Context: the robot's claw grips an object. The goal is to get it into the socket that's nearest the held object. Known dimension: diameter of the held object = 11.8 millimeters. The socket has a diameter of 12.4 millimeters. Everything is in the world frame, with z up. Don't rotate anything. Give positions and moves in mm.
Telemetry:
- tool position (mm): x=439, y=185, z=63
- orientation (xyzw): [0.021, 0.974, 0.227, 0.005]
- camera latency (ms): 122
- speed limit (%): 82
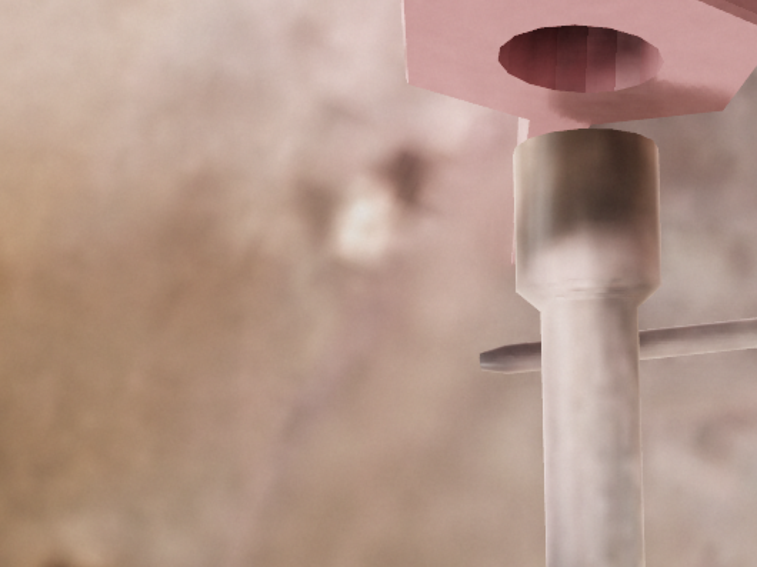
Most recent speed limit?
82%
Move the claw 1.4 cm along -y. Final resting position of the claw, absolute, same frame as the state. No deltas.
x=439, y=171, z=63
